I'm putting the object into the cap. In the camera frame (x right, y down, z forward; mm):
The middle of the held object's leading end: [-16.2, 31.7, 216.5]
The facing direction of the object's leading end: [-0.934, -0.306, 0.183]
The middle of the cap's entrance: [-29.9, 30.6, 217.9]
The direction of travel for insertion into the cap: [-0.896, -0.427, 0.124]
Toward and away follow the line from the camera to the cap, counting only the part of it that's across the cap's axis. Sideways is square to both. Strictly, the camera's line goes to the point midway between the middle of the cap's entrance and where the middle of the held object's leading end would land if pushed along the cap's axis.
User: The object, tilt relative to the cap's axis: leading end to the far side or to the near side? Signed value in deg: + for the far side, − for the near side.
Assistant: 5
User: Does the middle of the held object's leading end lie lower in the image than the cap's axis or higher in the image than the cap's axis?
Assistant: higher
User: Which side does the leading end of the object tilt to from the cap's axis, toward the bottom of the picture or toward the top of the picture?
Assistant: down
